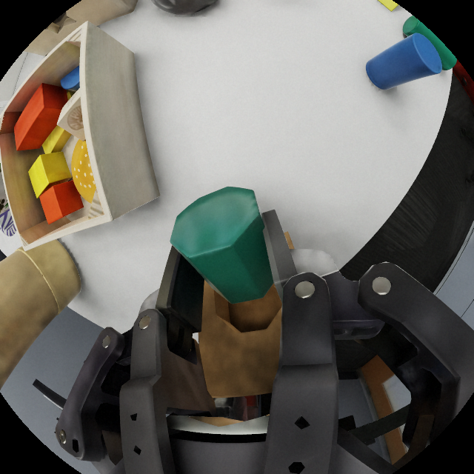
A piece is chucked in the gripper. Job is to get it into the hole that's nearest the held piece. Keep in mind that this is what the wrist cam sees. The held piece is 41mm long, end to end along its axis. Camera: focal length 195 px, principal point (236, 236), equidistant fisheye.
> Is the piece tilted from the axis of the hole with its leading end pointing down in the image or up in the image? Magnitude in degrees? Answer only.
down, 7°

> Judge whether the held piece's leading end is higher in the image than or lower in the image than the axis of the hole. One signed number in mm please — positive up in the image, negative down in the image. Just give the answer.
11.1

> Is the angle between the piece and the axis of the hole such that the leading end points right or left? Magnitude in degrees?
right, 3°

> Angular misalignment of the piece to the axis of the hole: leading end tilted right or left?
right
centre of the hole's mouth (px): (245, 297)
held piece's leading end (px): (243, 271)
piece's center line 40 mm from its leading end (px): (209, 216)
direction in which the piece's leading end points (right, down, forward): [0.35, 0.66, 0.66]
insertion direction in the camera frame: [0.31, 0.58, 0.75]
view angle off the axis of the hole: 25°
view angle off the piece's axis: 39°
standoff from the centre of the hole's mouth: 11.9 mm
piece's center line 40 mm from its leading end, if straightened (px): (213, 224)
